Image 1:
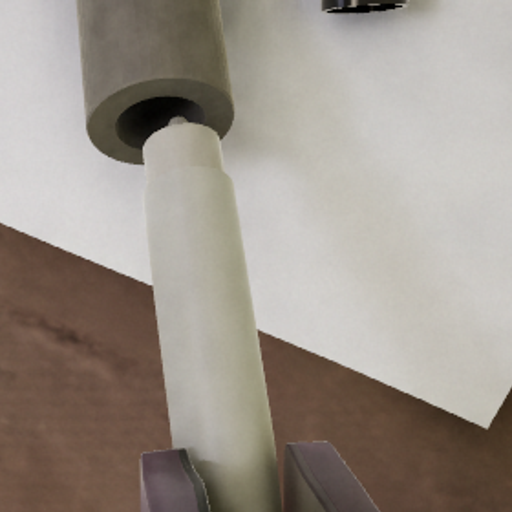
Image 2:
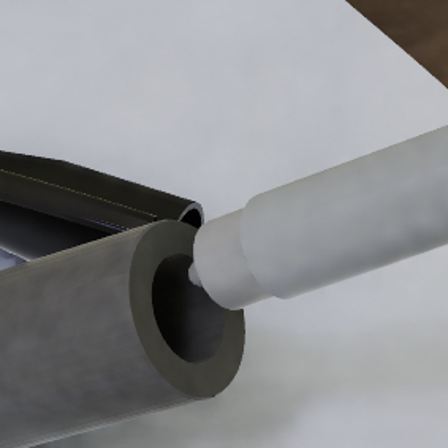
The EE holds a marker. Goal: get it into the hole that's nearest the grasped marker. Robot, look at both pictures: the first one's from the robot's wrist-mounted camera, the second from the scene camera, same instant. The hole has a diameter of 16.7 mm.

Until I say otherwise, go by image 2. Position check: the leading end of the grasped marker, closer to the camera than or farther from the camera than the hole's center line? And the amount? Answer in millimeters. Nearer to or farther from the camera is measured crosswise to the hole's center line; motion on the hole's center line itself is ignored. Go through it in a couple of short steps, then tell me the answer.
Image 2: leading end at [191, 276], hole at [188, 308]
Image 1: leading end at [177, 118], hole at [160, 124]
Let g be the gap along the axis, d the offset away from image 2's camera, and s the offset downward in image 2
s ≈ -4.4 mm
In image 2 it looks 1.8 mm out along the axis: 0.8 g + 0.6 d = 1.8
In image 1 it looks 3.1 mm across the axis (right is positive): 0.85 d - 0.53 s = 3.1
Solving: g = 1.6 mm, d = 0.9 mm
So: Farther, 0.9 mm
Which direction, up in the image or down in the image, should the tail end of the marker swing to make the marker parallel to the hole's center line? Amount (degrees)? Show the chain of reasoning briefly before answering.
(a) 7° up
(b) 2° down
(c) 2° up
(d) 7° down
Leading end at [191, 276]
30 mm back along its center line: [349, 220]
If it were straight, that would be at [353, 228]
The difference has a component of 8.5 px up in the image
At about 7.02 px/mm, that's 8.5 / 7.02 = 1.2 mm
Its tail end leans asin(1.2 / 30) = 2° that way, so its leading end points down in the image
So: b
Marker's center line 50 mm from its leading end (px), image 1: [211, 368]
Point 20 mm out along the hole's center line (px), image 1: [171, 218]
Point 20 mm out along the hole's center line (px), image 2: [294, 277]
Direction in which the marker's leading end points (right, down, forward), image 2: [-0.78, 0.32, 0.53]
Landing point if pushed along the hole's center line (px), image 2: [183, 278]
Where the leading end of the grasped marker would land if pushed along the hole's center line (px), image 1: [176, 111]
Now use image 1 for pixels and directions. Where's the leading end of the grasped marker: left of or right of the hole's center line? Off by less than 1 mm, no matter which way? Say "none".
Right
